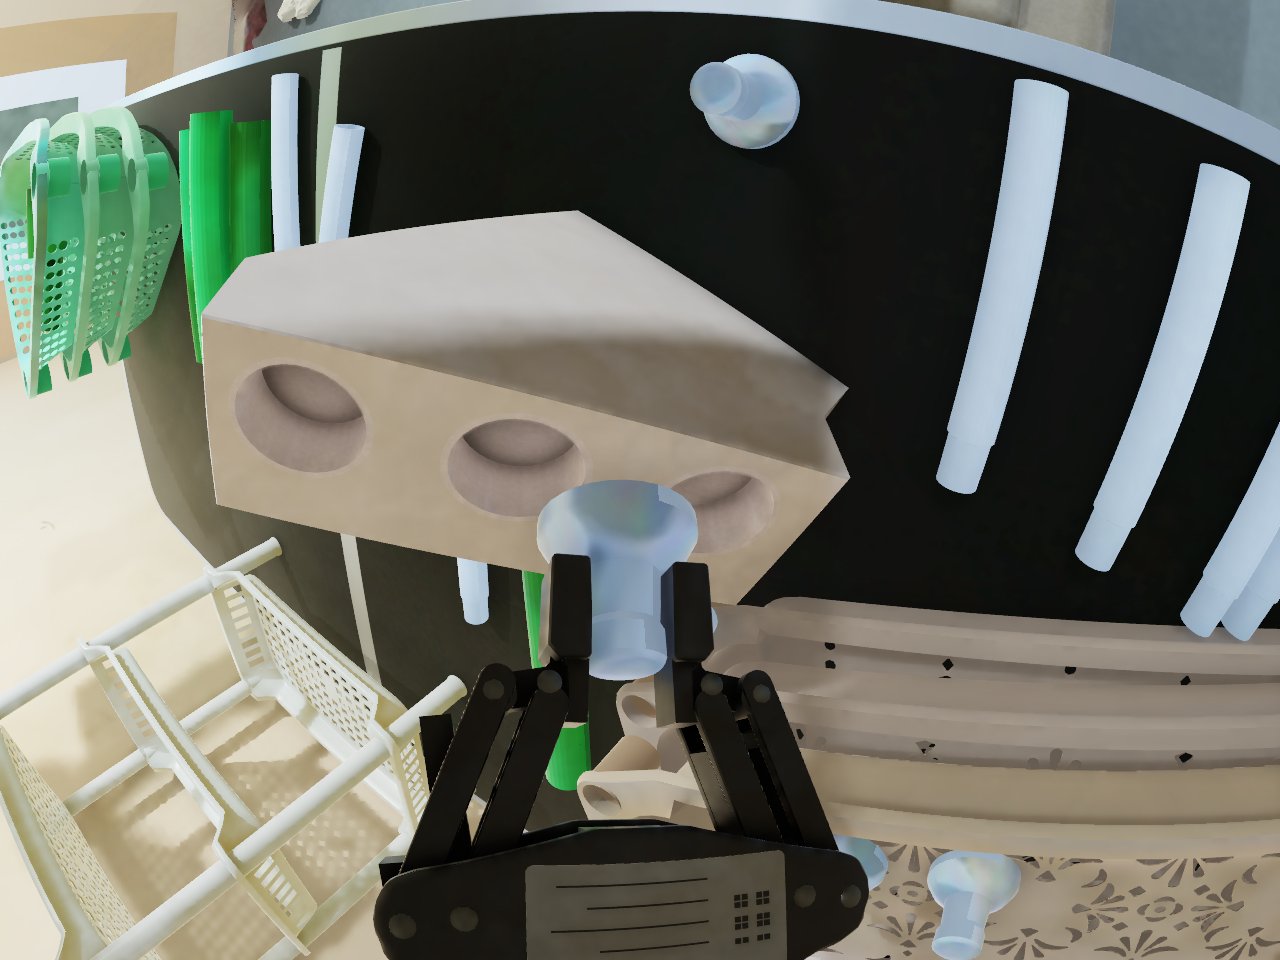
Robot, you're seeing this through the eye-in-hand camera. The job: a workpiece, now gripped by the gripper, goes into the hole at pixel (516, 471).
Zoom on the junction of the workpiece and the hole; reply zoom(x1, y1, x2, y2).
zoom(330, 240, 880, 790)
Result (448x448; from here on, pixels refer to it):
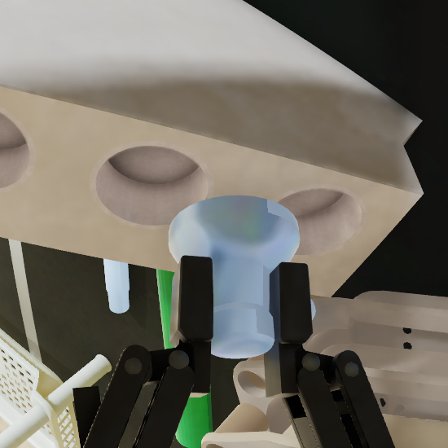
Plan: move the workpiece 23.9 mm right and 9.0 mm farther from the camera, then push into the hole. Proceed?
Not yet. That move goes the wrong way. Tilt the workpiece's tail end 7.5° closer to the camera, pivoting on its leading end. Shift the workpiece 23.9 mm left and 9.0 mm farther from the camera. Then guide it straight in.
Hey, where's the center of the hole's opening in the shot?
(151, 188)
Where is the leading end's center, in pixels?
(233, 233)
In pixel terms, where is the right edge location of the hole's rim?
(208, 188)
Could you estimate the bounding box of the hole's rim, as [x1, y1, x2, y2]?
[95, 145, 208, 225]
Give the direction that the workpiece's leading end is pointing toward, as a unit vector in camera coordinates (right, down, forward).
[-0.06, -0.81, 0.59]
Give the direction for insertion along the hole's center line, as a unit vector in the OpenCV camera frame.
[-0.09, -0.72, 0.68]
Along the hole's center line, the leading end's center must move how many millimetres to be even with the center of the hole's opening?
25.9 mm
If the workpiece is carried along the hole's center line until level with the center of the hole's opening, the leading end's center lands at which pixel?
(228, 167)
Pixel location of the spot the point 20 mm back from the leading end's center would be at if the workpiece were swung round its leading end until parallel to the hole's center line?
(239, 295)
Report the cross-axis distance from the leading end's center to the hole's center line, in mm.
25.5
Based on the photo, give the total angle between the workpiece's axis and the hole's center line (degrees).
7.5
